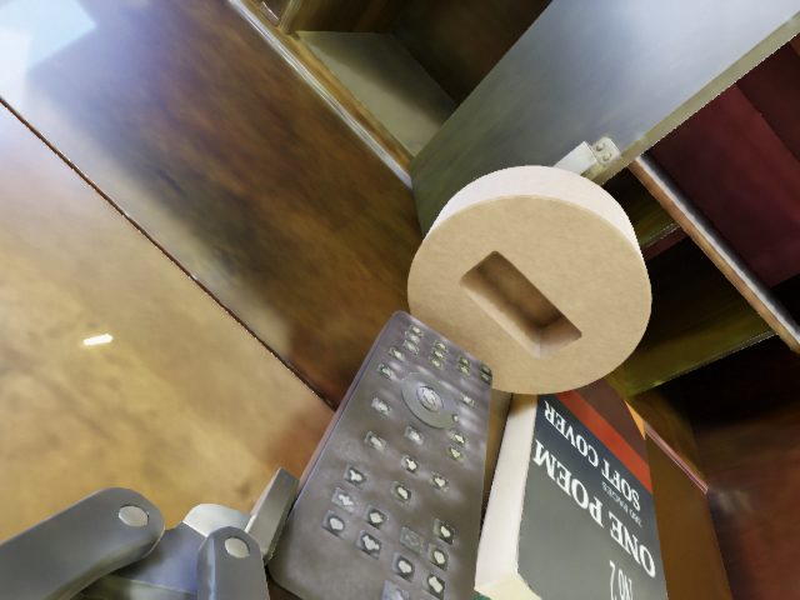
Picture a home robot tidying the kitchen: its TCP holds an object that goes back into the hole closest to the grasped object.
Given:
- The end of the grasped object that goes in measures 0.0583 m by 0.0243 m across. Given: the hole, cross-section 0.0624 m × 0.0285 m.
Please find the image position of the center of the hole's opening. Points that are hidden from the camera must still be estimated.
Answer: [518, 308]
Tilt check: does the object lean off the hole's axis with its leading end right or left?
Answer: Left
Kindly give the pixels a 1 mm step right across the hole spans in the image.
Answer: 2.1
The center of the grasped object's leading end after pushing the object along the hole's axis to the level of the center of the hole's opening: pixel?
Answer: [442, 331]
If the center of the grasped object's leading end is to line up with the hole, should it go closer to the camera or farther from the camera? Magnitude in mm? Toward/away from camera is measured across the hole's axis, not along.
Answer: 27.1 mm closer
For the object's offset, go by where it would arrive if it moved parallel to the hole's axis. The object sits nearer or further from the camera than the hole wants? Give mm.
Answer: Further, 27.1 mm.
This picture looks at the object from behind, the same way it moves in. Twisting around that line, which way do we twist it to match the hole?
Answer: Clockwise.
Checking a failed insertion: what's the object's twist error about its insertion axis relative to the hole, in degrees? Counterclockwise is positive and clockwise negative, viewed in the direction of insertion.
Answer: 11°
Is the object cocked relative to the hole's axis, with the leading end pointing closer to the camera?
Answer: No
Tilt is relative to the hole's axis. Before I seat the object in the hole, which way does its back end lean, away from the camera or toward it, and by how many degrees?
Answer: Toward the camera, by 7 degrees.
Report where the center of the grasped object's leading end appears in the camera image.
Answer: [434, 352]
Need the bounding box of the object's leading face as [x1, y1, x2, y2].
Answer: [380, 308, 490, 393]
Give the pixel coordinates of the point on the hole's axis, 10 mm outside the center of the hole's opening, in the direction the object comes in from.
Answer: [517, 319]
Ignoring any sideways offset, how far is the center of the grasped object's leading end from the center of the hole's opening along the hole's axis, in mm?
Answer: 18.1 mm
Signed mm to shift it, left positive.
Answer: -34.6 mm
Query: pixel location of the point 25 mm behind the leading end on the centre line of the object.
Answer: [425, 381]
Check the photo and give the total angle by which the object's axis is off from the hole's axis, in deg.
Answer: 7
